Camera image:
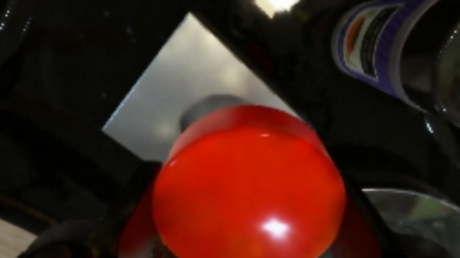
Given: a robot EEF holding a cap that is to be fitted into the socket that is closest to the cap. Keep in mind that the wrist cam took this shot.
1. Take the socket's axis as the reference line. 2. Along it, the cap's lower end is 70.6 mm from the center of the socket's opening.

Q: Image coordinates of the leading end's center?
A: (247, 177)
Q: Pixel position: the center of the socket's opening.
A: (222, 138)
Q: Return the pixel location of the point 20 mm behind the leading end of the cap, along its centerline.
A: (247, 212)
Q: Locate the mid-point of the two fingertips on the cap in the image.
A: (246, 182)
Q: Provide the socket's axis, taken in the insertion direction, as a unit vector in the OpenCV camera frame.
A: [0.01, -0.42, 0.91]
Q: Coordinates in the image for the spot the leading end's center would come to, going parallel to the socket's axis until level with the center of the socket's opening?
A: (247, 115)
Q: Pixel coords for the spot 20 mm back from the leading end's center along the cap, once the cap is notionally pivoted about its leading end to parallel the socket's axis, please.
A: (247, 212)
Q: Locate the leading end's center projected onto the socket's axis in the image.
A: (207, 210)
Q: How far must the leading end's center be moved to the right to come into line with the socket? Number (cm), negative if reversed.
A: -1.33
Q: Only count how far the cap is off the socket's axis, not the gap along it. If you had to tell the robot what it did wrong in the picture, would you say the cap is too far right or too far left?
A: I'd say it's too far right.
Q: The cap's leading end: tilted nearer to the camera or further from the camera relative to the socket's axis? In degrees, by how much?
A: Nearer, 0.5°
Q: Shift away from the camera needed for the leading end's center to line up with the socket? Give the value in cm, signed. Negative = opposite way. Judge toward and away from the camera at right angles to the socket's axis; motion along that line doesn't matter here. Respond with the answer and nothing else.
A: 1.67
